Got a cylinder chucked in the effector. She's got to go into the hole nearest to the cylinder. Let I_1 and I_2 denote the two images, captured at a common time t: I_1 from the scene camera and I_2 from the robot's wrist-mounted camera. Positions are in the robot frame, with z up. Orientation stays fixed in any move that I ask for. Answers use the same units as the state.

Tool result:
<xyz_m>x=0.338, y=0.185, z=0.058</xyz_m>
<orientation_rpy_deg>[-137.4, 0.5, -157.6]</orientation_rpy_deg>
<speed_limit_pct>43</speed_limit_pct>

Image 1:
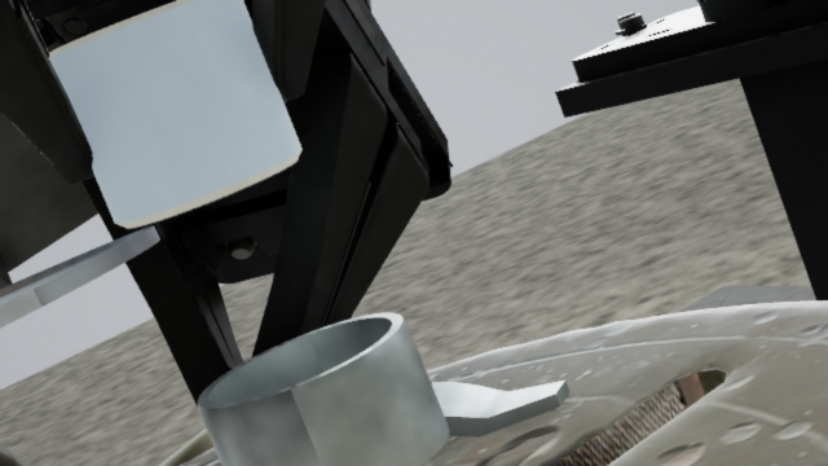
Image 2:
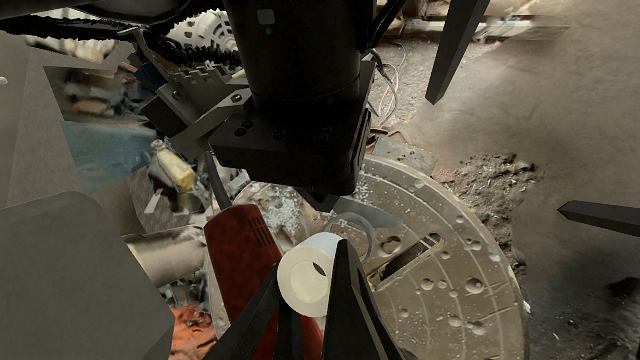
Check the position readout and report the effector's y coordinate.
0.185
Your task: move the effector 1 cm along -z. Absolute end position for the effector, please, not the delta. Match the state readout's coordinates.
x=0.338, y=0.185, z=0.048
